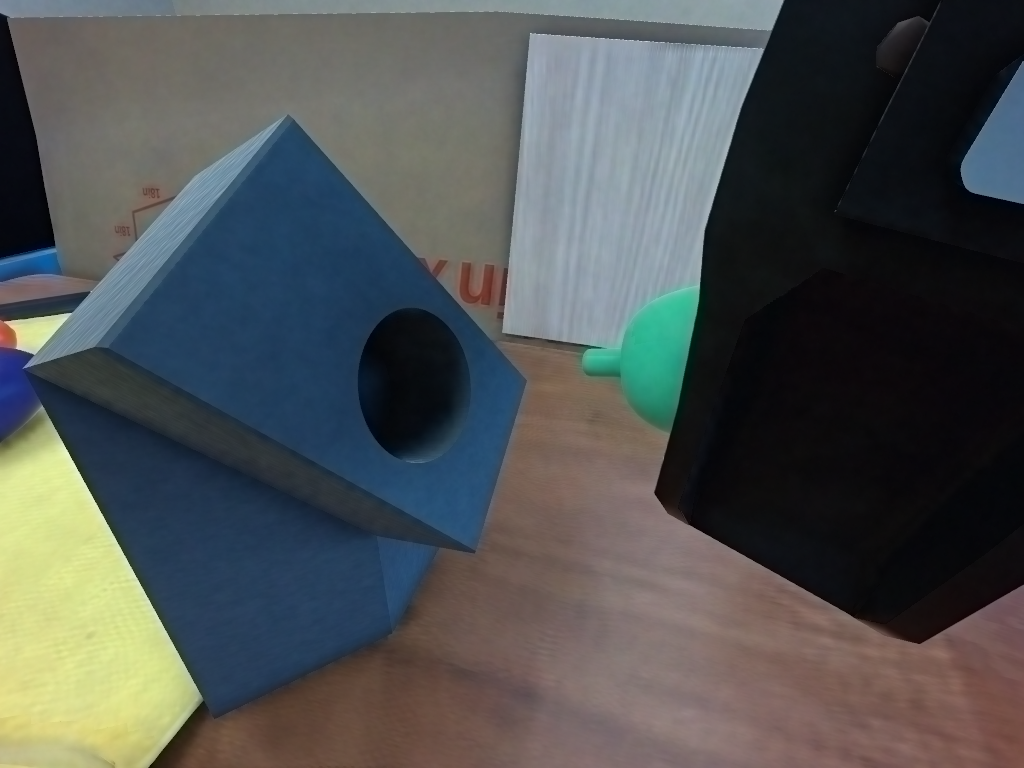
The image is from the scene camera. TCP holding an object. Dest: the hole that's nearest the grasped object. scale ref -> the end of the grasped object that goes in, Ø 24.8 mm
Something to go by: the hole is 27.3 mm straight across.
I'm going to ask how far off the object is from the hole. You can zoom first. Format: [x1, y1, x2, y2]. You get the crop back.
[270, 200, 730, 660]
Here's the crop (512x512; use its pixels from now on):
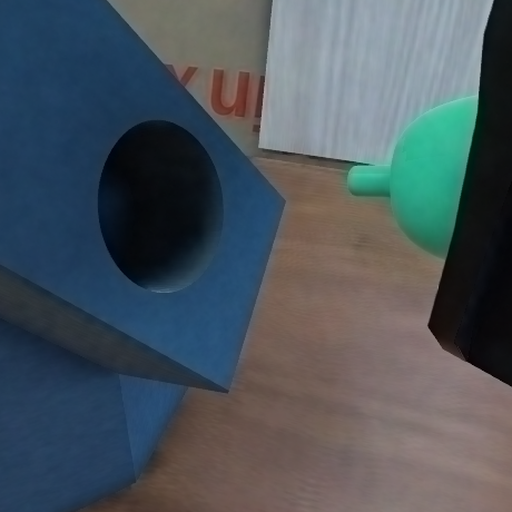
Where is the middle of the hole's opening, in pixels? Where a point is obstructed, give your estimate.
(168, 205)
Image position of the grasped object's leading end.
(350, 181)
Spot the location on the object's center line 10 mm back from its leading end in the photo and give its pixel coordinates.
(422, 181)
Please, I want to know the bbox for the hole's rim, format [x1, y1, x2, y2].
[97, 120, 223, 292]
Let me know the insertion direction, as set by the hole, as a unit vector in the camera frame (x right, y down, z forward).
[-0.82, 0.06, 0.57]
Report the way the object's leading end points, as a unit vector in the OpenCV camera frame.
[-0.88, -0.03, 0.47]
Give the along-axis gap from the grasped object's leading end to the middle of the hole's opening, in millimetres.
28.4 mm
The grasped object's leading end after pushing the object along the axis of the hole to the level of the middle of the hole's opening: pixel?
(199, 194)
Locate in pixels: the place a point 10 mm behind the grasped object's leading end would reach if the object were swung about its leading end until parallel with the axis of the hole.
(420, 174)
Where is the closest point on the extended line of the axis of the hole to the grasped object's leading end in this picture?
(325, 193)
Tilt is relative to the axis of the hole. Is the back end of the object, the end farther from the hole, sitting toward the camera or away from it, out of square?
Away from it
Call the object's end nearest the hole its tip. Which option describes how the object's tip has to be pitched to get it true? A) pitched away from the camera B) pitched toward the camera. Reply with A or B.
A
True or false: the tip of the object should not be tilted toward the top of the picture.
True
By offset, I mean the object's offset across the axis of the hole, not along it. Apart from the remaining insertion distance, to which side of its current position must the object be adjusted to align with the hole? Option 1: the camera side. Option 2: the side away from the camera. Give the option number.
1
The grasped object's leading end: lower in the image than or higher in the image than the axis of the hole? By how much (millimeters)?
higher, 1.4 mm
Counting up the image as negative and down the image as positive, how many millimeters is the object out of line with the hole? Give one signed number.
-1.4 mm
